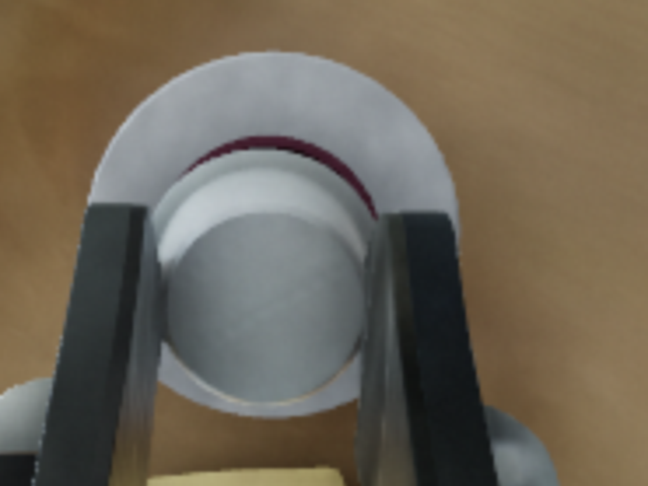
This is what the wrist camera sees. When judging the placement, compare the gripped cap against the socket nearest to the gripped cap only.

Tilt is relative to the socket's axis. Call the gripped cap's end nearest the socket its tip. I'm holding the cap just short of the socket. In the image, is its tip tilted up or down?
Down
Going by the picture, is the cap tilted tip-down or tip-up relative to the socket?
tip-down
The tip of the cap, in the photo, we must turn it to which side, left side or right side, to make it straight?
right
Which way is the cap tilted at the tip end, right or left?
Left
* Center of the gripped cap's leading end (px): (261,273)
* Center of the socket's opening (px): (267,250)
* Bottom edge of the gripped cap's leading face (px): (259,387)
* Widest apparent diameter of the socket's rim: 206 px
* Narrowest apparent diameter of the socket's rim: 199 px
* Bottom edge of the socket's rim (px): (265,346)
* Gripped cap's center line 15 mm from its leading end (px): (263,296)
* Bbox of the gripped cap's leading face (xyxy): [140, 148, 383, 387]
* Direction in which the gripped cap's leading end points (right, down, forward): [0.03, -0.24, 0.97]
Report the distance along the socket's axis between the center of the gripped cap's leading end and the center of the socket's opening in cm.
Can't tell exactly when looking along the axis: roughly 2.10 to 3.50 cm. A side view would help.
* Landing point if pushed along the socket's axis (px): (265,241)
